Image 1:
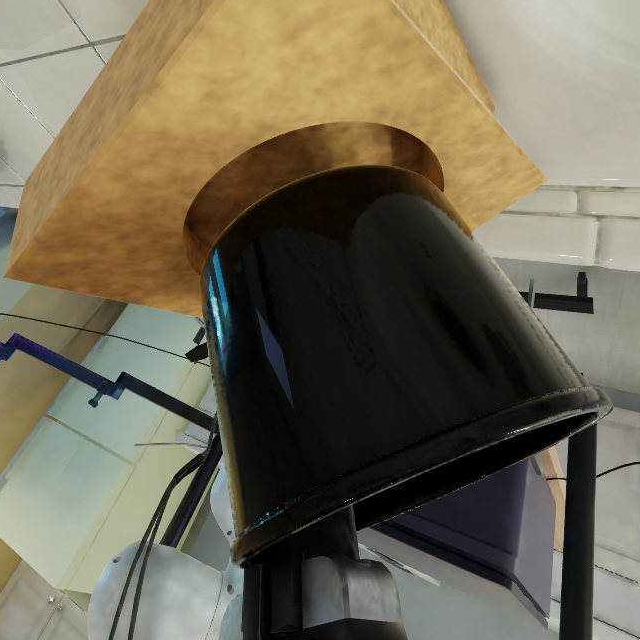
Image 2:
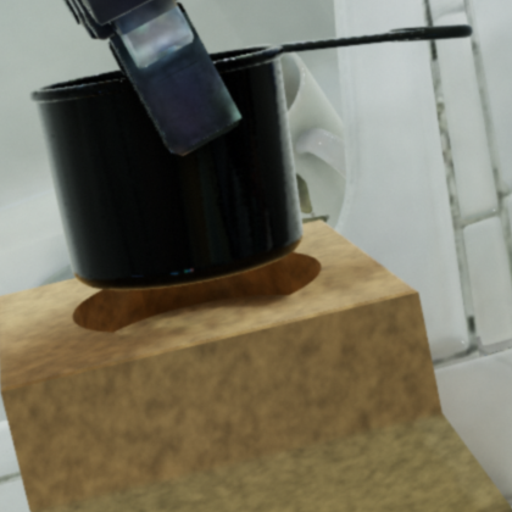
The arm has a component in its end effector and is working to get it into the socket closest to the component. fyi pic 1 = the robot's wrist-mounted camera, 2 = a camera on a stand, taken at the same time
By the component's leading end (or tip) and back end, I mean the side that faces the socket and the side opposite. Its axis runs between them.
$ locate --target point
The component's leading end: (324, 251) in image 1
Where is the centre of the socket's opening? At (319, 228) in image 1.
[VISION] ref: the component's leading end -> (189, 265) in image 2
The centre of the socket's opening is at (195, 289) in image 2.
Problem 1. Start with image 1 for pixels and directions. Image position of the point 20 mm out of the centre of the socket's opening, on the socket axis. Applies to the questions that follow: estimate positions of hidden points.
(338, 286)
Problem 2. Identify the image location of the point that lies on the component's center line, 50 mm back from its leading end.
(402, 435)
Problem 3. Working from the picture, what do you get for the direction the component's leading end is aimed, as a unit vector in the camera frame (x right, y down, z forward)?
[-0.31, -0.72, 0.62]
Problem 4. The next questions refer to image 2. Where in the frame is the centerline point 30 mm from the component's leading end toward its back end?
(172, 168)
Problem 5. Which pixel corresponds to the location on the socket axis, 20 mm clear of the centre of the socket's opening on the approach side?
(181, 226)
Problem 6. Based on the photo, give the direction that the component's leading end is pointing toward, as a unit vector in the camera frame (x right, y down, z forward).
[0.18, 0.98, 0.11]
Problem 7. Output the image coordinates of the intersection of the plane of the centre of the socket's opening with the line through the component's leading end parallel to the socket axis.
(194, 290)
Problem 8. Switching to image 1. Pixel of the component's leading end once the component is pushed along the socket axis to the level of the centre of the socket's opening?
(317, 229)
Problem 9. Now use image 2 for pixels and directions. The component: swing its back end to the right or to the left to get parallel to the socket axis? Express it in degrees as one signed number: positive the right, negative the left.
-2.4
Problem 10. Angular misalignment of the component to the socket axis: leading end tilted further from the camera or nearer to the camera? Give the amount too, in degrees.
nearer, 3.2°
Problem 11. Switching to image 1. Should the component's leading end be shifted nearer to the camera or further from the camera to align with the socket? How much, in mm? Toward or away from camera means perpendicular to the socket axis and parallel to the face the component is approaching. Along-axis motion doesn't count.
nearer, 0.1 mm
